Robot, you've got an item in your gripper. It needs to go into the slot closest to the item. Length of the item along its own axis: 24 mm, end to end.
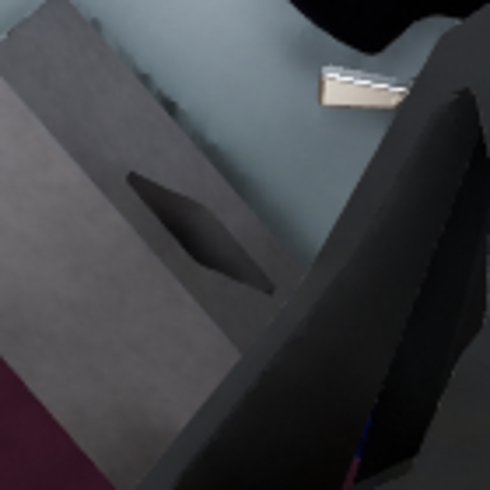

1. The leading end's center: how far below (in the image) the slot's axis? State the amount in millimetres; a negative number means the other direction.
3.9
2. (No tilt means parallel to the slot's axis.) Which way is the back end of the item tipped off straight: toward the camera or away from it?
The back end is tipped toward the camera.
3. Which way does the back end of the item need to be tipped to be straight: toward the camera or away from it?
The back end needs to be tipped away from the camera.
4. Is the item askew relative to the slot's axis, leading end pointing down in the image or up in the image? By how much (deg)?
up, 1°
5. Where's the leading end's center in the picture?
(377, 147)
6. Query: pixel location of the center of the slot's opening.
(202, 234)
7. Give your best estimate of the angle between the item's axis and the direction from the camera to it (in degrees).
55°
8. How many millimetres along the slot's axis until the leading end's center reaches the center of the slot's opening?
27.6 mm
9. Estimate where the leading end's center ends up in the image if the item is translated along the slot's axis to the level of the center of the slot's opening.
(218, 262)
